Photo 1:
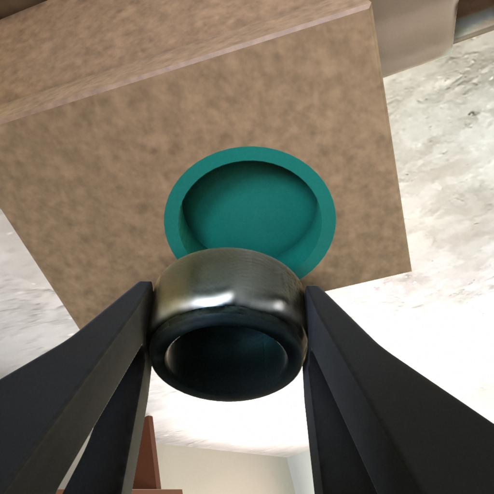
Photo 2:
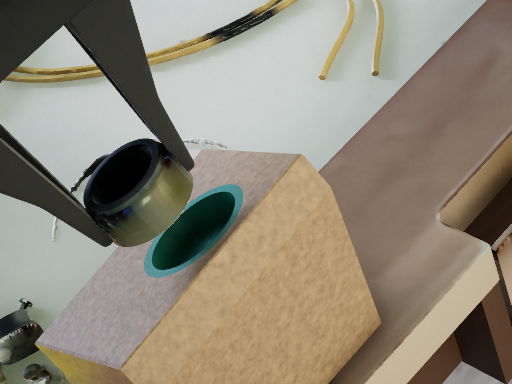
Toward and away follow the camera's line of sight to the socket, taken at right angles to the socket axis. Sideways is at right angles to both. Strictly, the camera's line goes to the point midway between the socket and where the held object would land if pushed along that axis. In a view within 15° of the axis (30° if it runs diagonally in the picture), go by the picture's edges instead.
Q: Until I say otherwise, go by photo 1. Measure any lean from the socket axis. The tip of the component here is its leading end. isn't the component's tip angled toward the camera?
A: yes
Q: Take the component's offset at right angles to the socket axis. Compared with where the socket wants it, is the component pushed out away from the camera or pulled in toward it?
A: Pushed out
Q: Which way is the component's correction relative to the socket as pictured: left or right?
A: Right
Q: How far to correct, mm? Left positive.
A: -4.9 mm
